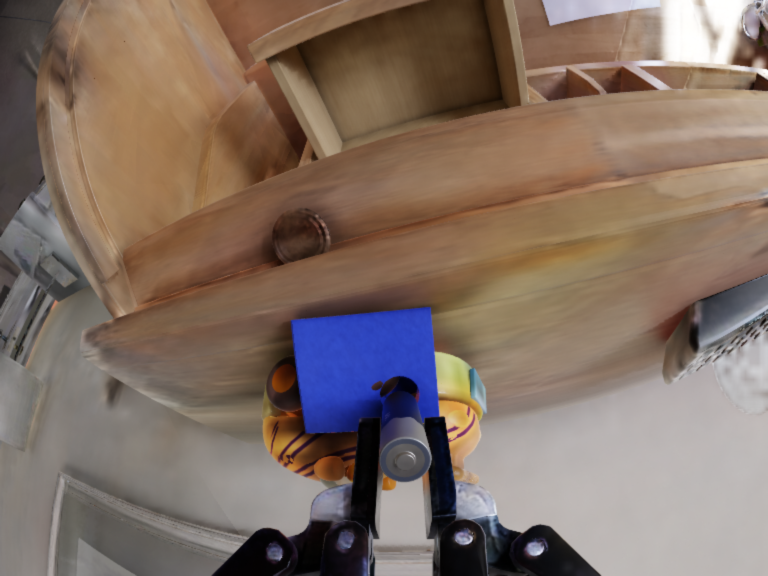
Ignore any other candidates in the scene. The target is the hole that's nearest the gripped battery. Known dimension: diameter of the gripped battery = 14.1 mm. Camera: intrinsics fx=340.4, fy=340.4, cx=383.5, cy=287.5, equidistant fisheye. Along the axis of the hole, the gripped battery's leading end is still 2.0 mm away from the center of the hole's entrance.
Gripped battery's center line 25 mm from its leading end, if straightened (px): x=401, y=430
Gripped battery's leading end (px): x=400, y=407
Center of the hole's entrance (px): x=399, y=395
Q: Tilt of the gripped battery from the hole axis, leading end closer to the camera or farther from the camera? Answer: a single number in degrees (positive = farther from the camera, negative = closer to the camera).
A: 1
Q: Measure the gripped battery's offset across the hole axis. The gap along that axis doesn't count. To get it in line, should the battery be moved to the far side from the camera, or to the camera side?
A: To the camera side, 4.7 mm.
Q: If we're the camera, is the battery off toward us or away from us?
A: away from us
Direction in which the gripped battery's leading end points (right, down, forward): [0.02, 0.05, 1.00]
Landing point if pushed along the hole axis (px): x=400, y=405
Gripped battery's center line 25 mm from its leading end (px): x=402, y=429
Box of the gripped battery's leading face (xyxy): [382, 390, 417, 423]
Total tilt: 1°
